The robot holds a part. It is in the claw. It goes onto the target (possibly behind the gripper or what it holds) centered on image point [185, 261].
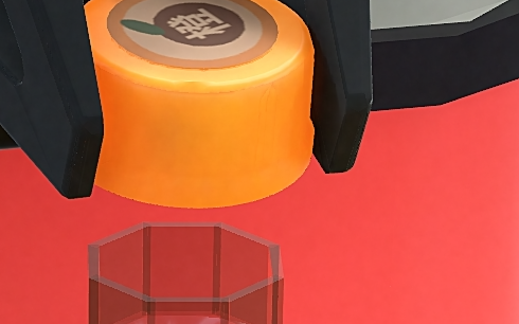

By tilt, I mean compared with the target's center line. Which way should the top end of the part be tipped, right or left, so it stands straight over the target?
It should be tipped left.
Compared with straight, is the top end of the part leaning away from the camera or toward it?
Toward
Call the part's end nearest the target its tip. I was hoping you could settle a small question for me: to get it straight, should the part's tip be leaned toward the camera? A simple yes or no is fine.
Yes
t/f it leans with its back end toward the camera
true
